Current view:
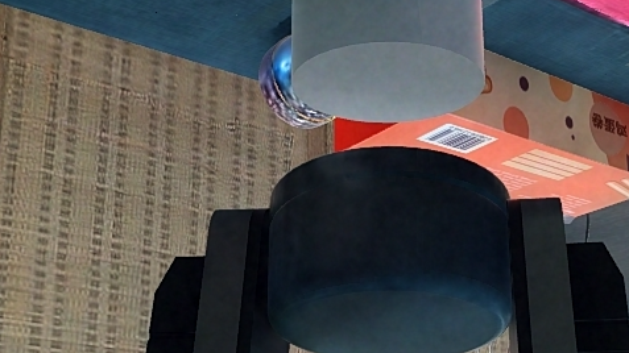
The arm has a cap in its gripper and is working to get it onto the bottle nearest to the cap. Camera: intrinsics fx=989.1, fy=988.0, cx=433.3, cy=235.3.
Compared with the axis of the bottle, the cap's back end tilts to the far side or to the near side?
near side
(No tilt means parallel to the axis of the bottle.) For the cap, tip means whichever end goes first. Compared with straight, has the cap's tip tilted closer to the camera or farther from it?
Farther from the camera.
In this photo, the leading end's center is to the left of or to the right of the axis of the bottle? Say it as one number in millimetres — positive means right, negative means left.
0.1
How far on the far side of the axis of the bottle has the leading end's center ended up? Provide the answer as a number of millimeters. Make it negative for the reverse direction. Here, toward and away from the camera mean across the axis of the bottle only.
-1.8
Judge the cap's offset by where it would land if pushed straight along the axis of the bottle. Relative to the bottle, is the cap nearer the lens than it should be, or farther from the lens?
Nearer
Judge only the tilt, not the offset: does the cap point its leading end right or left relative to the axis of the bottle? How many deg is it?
right, 1°
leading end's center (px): [391, 203]
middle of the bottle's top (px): [388, 87]
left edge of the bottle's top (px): [290, 87]
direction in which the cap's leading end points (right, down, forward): [-0.02, -0.91, 0.42]
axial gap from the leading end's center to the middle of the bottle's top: 17.8 mm
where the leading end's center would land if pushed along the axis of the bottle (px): [389, 81]
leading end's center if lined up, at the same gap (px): [390, 208]
